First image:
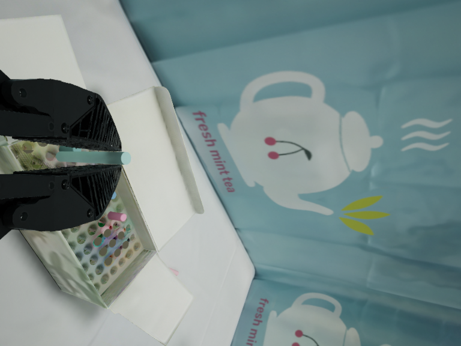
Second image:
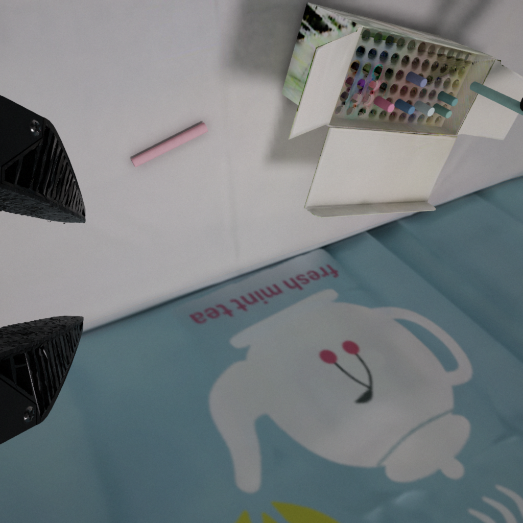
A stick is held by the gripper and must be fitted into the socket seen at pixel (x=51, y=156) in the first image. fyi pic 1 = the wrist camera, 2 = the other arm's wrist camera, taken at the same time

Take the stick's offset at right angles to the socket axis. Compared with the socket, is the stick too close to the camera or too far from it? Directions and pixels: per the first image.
Too close
